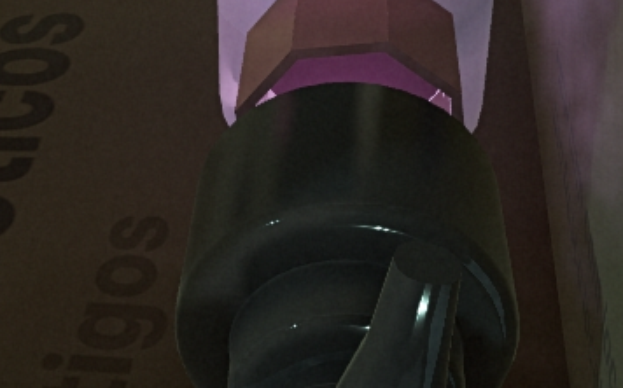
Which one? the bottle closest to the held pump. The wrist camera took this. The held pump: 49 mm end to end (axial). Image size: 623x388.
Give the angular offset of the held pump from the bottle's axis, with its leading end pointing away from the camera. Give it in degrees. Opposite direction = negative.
0

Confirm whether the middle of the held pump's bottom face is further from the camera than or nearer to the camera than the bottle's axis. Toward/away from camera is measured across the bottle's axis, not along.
further

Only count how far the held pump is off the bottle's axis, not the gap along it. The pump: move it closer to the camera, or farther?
Closer
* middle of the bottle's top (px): (352, 141)
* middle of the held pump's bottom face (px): (347, 209)
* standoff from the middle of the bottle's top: 1.11 cm
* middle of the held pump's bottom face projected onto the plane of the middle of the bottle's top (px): (348, 153)
